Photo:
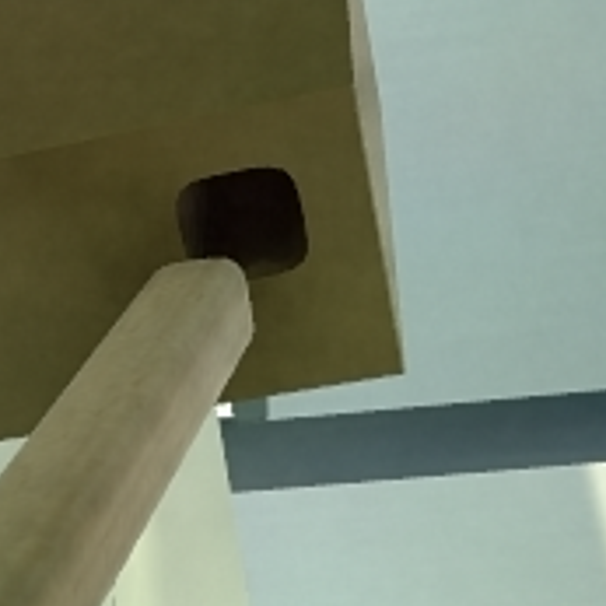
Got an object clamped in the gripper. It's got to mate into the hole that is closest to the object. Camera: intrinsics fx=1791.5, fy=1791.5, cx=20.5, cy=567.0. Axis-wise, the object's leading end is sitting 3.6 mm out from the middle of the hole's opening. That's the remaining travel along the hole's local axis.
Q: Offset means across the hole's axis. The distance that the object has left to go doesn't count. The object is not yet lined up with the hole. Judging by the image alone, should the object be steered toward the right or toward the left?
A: Toward the right
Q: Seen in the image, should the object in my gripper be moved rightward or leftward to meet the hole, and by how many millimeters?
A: Rightward, 3 mm
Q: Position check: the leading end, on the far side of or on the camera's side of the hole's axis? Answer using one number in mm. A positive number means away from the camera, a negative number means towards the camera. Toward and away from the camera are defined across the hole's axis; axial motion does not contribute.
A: 5
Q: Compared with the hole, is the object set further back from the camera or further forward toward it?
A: Further back
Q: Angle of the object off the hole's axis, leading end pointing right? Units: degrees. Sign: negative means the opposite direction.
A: 10
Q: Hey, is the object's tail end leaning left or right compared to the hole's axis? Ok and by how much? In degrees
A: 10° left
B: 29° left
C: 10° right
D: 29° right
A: A
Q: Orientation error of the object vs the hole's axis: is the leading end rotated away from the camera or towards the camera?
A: Away
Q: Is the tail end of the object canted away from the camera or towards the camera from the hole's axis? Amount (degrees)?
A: Towards, 14°
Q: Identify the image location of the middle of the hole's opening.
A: (242, 226)
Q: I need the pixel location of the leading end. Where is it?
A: (203, 304)
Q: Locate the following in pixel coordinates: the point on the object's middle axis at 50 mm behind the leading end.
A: (19, 584)
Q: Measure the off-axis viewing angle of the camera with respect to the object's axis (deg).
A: 21°
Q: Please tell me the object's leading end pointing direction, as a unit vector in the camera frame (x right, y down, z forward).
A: [0.29, -0.43, 0.86]
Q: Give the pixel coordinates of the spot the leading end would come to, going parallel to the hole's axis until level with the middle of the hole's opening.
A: (205, 280)
